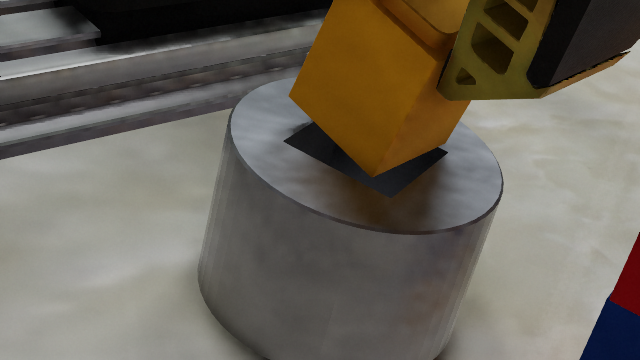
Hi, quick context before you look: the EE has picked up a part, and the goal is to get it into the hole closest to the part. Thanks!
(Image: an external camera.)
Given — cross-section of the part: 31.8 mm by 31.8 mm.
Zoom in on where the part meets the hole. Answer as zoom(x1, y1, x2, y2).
zoom(210, 0, 550, 340)
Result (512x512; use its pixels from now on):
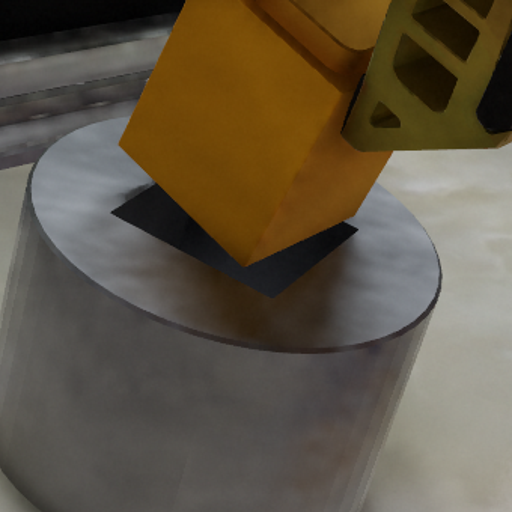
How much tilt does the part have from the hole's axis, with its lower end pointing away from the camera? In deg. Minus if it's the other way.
+7.2
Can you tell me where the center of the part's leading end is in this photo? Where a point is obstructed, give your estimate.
(238, 180)
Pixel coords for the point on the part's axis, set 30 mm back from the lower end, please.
(309, 48)
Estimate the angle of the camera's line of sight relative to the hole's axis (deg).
59.9°
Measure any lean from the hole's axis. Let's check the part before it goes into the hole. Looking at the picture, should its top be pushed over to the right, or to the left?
Left
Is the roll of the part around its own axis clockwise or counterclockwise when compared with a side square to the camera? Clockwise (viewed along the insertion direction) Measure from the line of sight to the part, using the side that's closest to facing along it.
clockwise
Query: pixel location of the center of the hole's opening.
(237, 221)
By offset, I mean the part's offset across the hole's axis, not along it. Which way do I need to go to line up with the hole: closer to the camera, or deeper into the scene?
Closer to the camera.
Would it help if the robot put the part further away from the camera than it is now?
No
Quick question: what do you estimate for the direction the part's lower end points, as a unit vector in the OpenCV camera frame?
[-0.36, 0.69, 0.63]
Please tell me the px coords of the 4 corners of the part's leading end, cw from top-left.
(116, 144), (233, 101), (355, 216), (243, 268)
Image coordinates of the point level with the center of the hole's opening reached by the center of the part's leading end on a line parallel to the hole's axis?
(231, 203)
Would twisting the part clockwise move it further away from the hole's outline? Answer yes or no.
Yes
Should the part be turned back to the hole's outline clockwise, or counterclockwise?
counterclockwise
